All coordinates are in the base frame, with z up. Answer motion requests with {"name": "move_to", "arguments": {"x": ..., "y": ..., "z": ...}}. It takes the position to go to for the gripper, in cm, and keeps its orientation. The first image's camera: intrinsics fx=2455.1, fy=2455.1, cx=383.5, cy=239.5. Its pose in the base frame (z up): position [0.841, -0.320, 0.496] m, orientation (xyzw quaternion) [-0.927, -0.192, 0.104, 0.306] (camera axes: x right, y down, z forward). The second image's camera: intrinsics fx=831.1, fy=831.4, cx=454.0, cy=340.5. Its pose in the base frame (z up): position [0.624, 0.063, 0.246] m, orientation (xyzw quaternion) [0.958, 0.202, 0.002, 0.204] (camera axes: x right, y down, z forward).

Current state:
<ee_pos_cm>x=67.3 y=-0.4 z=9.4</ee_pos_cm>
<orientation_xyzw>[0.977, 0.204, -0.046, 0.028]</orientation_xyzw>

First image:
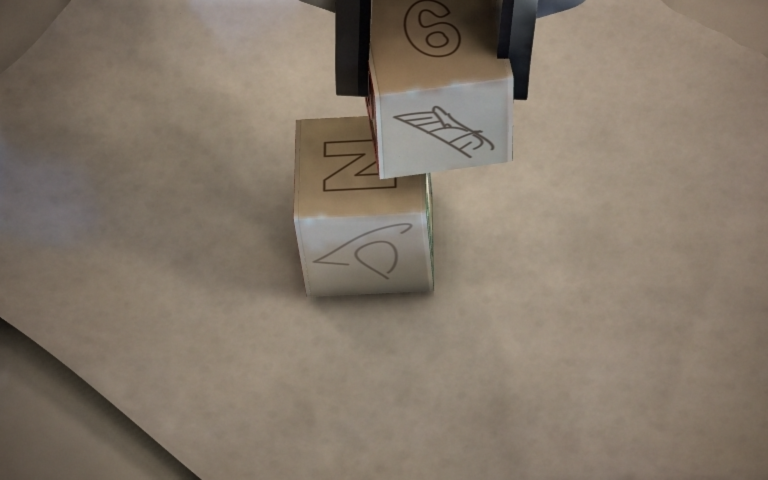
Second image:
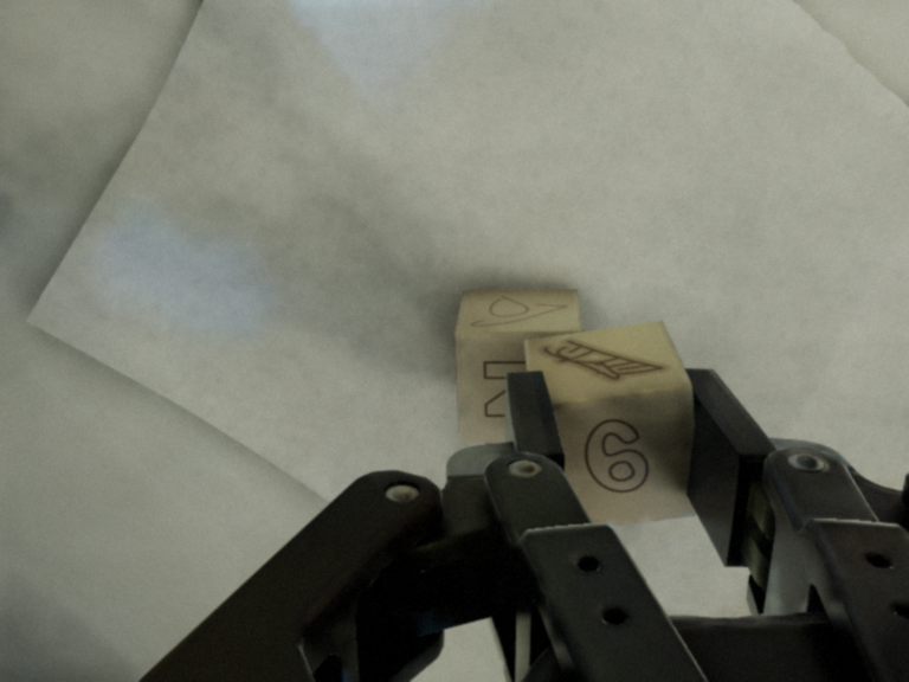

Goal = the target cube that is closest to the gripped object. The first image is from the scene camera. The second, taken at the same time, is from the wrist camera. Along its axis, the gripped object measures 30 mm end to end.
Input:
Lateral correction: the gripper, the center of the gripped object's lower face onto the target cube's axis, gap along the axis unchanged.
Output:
{"name": "move_to", "arguments": {"x": 65.9, "y": -1.6, "z": 9.4}}

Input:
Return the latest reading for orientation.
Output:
[0.977, 0.204, -0.046, 0.028]
